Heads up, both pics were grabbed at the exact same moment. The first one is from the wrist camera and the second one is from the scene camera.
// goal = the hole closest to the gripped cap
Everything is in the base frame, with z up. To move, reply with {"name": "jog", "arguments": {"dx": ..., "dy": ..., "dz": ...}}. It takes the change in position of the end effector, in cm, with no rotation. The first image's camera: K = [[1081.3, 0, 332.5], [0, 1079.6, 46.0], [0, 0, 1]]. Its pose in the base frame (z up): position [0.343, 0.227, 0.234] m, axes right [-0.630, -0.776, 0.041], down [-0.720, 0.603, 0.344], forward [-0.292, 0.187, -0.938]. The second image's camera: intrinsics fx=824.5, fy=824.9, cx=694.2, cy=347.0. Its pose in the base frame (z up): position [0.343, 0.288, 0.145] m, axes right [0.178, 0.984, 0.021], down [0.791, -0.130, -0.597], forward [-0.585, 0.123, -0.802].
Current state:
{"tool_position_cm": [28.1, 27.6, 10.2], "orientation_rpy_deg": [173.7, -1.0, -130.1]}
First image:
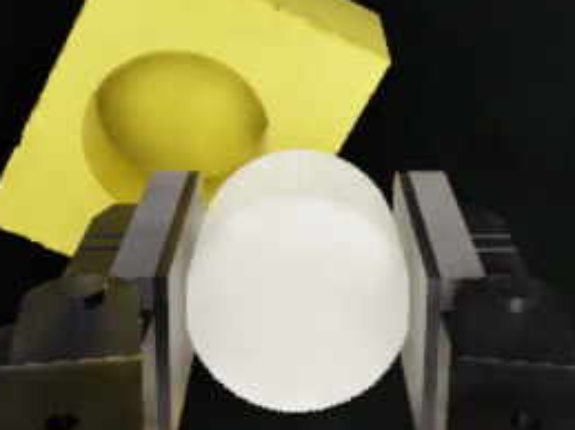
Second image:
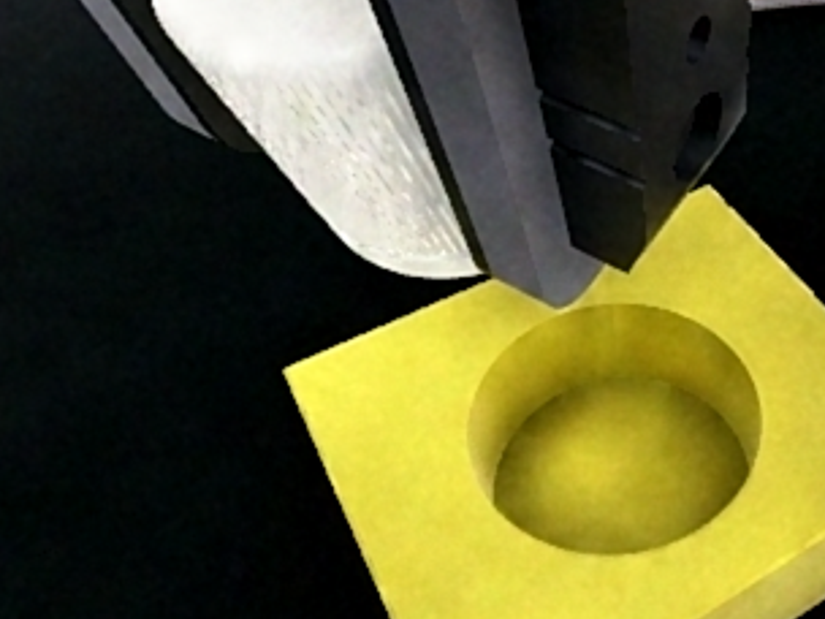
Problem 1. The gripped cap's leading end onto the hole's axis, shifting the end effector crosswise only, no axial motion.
{"name": "jog", "arguments": {"dx": 1.8, "dy": 1.1, "dz": 0.0}}

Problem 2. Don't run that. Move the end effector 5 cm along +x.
{"name": "jog", "arguments": {"dx": 5.0, "dy": 0.0, "dz": 0.0}}
